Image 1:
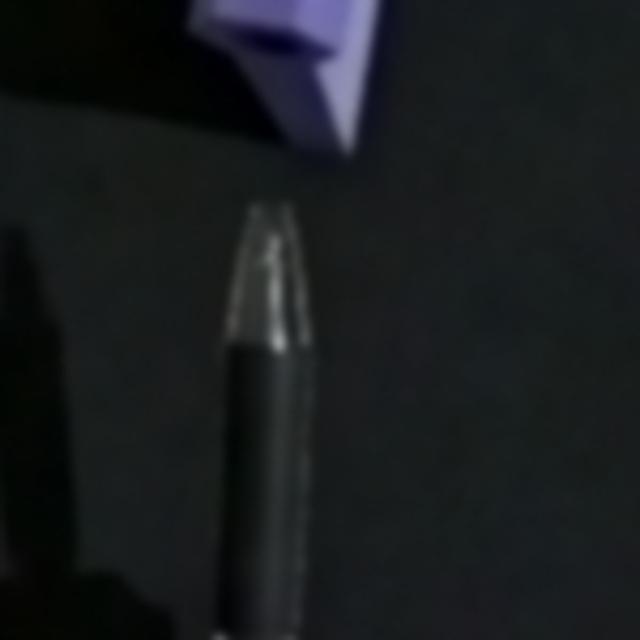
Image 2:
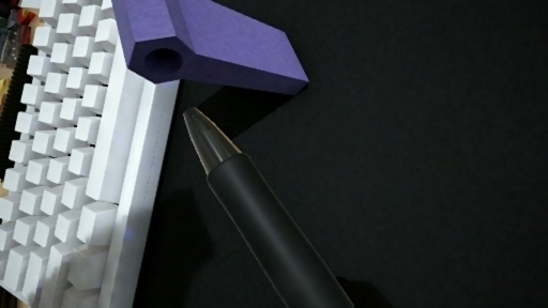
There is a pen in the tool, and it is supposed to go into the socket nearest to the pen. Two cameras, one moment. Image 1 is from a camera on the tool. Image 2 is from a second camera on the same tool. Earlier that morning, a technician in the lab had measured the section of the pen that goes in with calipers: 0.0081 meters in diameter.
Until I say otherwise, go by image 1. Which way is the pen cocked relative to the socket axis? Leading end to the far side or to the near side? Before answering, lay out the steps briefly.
If it were straight, the pen would be seen about 81° from end-on
It's seen about 92° from end-on
Its back end leans 92 - 81 = 11° to the far side, so its leading end points to the near side
=> Near side
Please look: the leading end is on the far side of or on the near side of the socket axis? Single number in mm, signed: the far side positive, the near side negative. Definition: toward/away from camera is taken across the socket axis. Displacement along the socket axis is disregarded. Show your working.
Image 1: leading end at x=270, y=202, socket at x=264, y=42
Image 2: leading end at x=190, y=112, socket at x=164, y=62
Let g be the gap along the axis, d the offset away from image 1's camera, and s the offset to the right in image 1
s ≈ 4.4 mm
In image 1 it looks 19.0 mm out along the axis: 0.96 g + 0.27 d = 19.0
In image 2 it looks 2.5 mm across the axis (right is positive): 0.78 d + 0.63 s = 2.5
Solving: g = 19.9 mm, d = -0.3 mm
=> -0.3
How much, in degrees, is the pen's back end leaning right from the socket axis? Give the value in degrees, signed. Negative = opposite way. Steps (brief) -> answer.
Leading end at x=270, y=202
50 mm back along its center line: x=259, y=592
If it were straight, that would be at x=186, y=602
The difference has a component of 72.2 px right
At about 7.86 px/mm, that's 72.2 / 7.86 = 9.2 mm
Its back end leans asin(9.2 / 50) = 11° that way, so its leading end points left
=> 11
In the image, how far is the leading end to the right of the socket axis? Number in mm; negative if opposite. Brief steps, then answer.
Leading end at x=270, y=202, socket at x=264, y=42
Gap along the axis ≈ 19.9 mm
Pushed straight in, it lands at x=300, y=49
Its miss has a component of 36.0 px right
Scale that way ≈ 8.21 px/mm
Offset = 36.0 / 8.21 = 4.4 mm
=> 4.4
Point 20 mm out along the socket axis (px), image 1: x=235, y=196
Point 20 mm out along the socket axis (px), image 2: x=182, y=122
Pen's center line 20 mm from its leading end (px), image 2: x=234, y=176
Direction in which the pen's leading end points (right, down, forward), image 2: [-0.59, -0.78, 0.23]
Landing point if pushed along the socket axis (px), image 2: x=171, y=51
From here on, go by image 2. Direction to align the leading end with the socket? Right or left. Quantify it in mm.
2.6 mm left
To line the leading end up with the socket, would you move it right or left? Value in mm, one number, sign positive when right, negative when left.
-2.6
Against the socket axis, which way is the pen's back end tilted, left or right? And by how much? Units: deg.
15 deg right
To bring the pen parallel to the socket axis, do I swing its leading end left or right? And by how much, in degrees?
15 deg right
